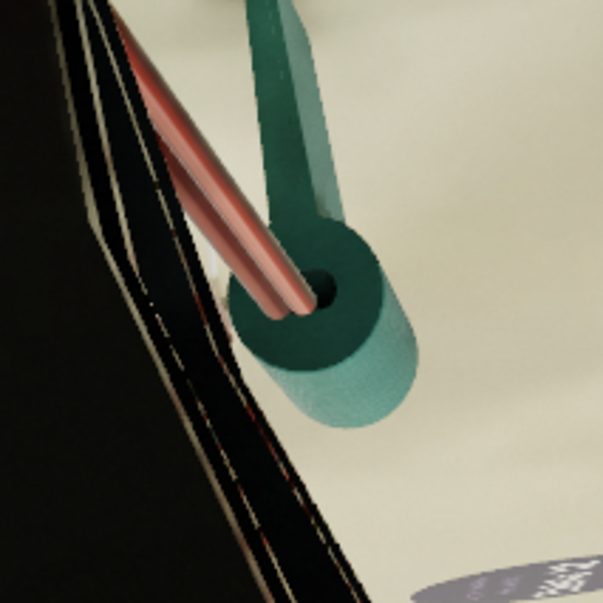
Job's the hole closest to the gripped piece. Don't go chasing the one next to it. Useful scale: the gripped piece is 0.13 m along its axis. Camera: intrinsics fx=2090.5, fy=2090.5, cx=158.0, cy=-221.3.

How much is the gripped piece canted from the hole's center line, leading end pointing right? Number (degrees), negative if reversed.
1

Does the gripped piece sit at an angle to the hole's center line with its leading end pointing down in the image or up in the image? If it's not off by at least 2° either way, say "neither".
neither

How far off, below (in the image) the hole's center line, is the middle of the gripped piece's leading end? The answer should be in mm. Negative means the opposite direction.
8.9
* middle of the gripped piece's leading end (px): (290, 304)
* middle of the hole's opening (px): (304, 291)
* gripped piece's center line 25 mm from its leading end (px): (243, 241)
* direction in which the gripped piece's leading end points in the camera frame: [0.24, 0.46, 0.85]
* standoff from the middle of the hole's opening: 30.9 mm
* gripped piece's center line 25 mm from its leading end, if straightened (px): (248, 244)
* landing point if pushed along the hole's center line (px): (332, 364)
